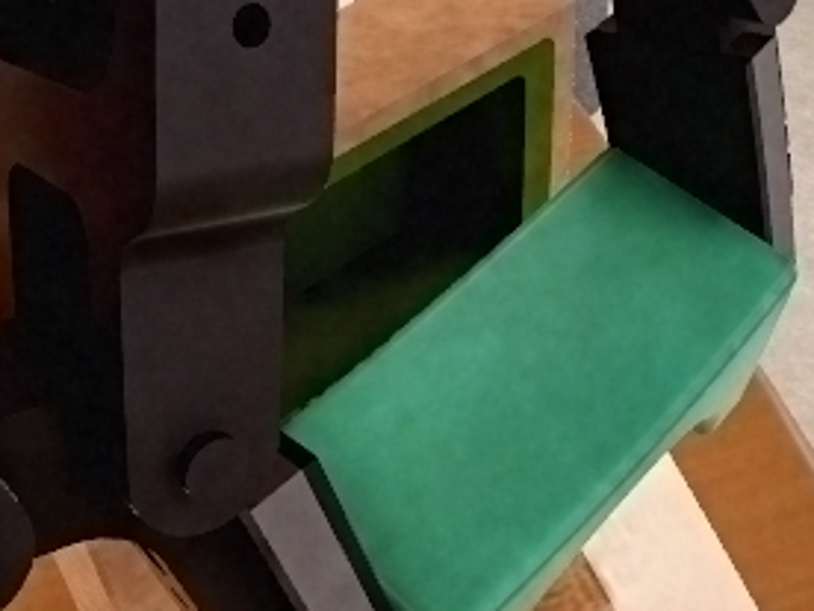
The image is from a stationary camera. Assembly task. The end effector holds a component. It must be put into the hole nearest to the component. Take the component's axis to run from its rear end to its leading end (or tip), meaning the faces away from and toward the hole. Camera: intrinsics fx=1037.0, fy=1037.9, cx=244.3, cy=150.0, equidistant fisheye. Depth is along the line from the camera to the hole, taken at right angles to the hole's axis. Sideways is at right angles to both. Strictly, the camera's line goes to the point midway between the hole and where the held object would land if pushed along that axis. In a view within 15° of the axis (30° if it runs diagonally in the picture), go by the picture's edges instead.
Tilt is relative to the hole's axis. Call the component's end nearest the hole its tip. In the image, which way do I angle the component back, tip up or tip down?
Tip down
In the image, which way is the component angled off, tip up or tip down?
Tip up
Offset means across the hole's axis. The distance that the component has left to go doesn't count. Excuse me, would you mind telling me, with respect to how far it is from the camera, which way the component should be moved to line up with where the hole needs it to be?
Nearer the camera
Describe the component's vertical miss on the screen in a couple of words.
Too far down
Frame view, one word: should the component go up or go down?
up
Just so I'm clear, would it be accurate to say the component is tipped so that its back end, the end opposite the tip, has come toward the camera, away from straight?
No
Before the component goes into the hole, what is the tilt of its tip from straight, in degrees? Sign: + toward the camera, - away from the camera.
+9°
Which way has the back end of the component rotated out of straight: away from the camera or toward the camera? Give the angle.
Away from the camera, 9°
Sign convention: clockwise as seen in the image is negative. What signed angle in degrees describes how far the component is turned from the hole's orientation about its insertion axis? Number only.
9
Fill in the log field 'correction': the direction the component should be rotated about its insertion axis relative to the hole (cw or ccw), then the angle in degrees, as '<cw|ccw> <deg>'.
cw 9
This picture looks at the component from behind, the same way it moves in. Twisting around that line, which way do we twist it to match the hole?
Clockwise.
